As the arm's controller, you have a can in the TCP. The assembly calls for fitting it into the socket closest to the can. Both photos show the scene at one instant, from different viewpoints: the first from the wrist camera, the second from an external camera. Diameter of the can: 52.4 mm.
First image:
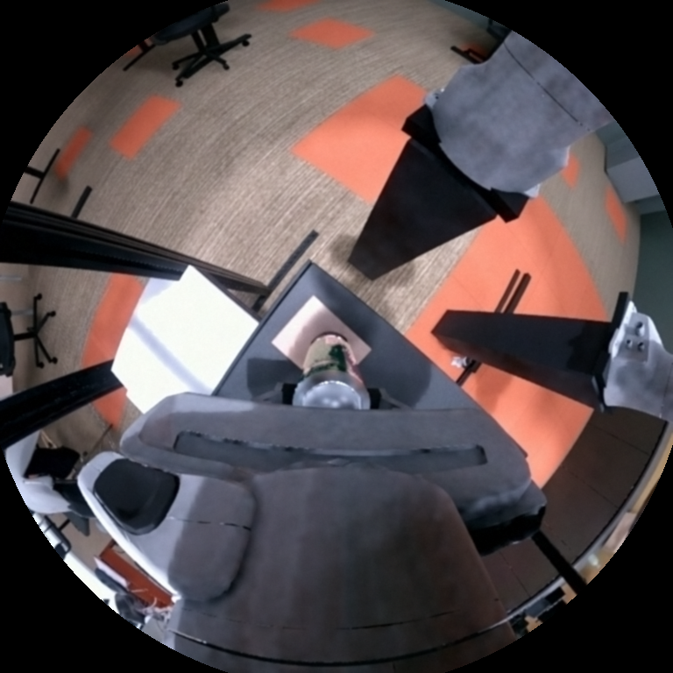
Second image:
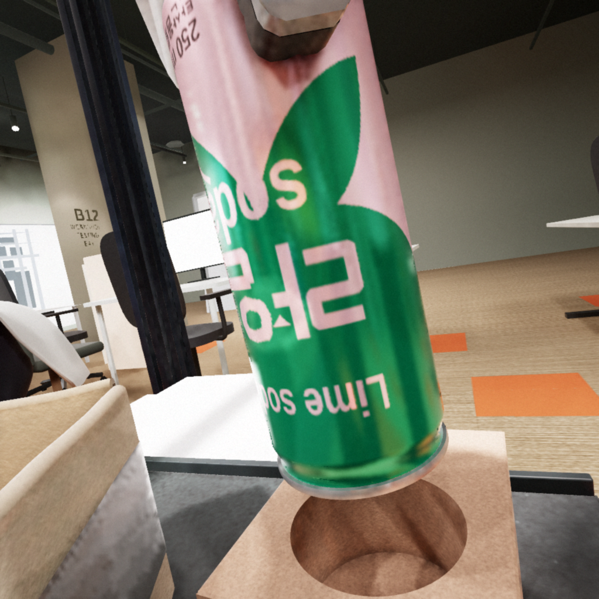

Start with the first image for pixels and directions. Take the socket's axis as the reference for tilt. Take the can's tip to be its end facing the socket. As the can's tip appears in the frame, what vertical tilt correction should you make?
Tip tilted down
